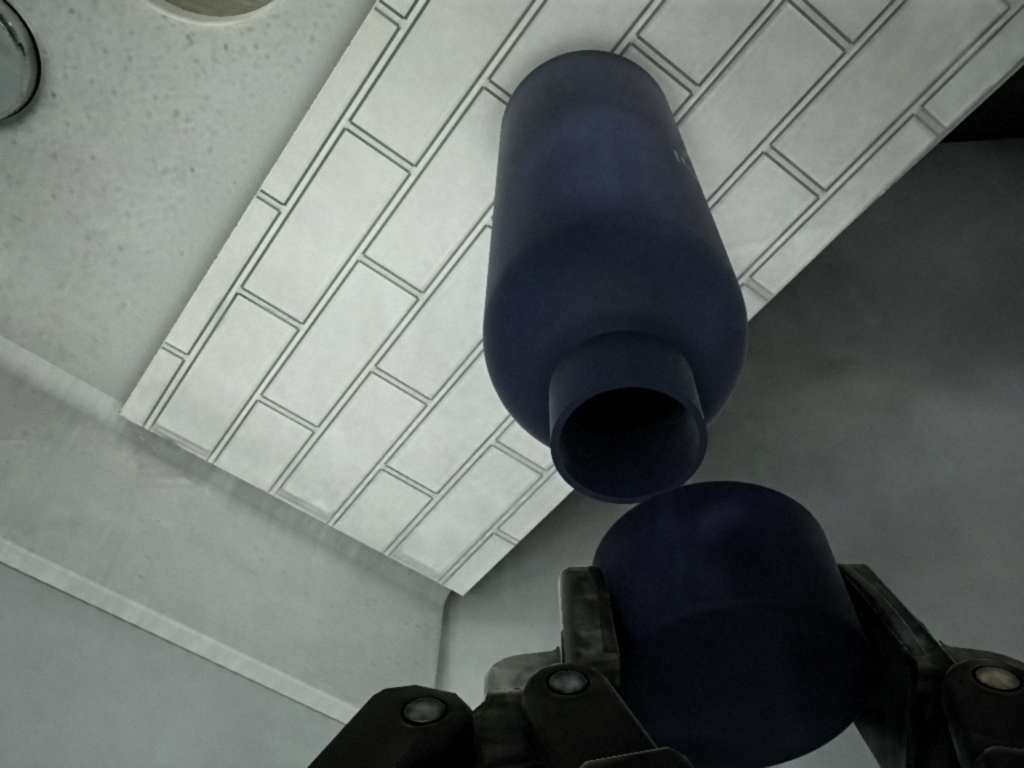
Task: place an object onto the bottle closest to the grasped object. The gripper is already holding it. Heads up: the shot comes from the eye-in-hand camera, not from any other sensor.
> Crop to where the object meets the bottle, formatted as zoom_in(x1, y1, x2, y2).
zoom_in(464, 208, 1024, 768)
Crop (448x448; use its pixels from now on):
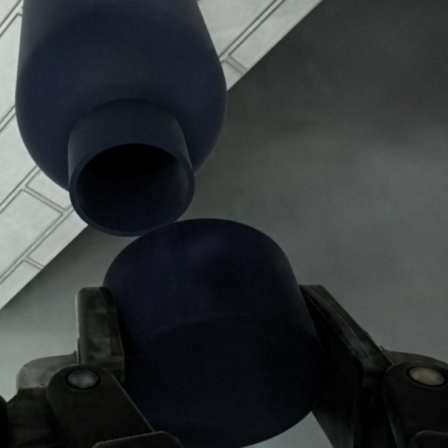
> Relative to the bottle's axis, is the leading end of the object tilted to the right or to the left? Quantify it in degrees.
left, 1°
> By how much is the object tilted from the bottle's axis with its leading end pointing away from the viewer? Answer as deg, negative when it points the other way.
0
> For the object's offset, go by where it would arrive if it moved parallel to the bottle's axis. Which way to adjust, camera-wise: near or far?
Far.
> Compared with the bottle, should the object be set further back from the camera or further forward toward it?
Further back
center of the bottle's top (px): [131, 189]
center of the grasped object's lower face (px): [195, 287]
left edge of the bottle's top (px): [69, 199]
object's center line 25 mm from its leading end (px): [216, 379]
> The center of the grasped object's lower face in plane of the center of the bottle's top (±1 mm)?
no
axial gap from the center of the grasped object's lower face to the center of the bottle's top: 50.7 mm
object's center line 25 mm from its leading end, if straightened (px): [215, 379]
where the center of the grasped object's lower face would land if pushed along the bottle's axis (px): [167, 157]
